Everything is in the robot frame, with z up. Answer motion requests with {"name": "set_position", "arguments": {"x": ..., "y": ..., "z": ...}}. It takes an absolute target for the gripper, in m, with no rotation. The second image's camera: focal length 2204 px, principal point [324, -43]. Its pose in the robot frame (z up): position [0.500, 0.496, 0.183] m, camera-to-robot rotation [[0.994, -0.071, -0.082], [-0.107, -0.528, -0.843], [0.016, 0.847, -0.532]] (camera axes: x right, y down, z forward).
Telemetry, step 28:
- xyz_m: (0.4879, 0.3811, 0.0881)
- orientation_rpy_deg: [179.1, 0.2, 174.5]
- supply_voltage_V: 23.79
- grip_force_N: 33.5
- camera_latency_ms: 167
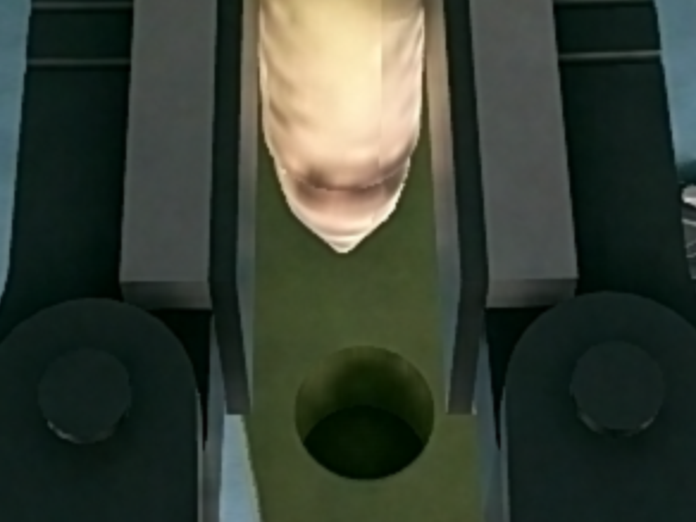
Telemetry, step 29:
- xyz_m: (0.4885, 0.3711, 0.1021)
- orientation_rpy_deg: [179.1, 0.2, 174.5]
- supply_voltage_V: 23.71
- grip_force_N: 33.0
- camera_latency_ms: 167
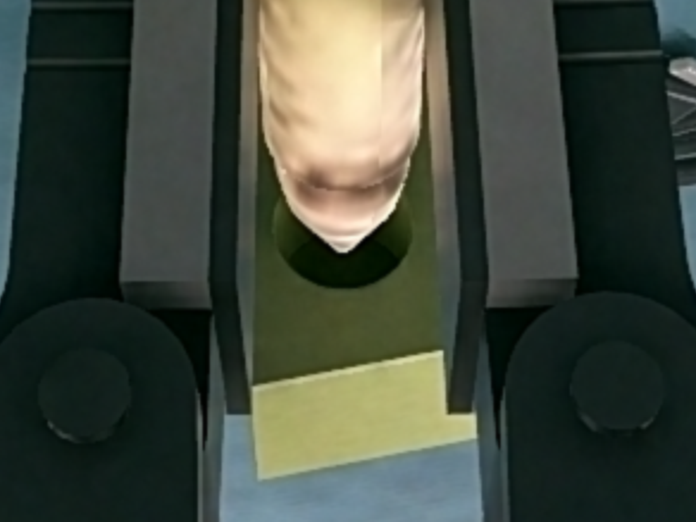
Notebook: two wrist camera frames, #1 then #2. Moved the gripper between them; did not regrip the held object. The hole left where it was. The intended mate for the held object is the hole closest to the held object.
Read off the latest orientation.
[179.1, 0.2, 174.5]

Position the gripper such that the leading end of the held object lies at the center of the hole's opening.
{"name": "set_position", "arguments": {"x": 0.4882, "y": 0.3672, "z": 0.0983}}

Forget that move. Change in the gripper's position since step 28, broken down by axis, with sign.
(0.0006, -0.0100, 0.0140)
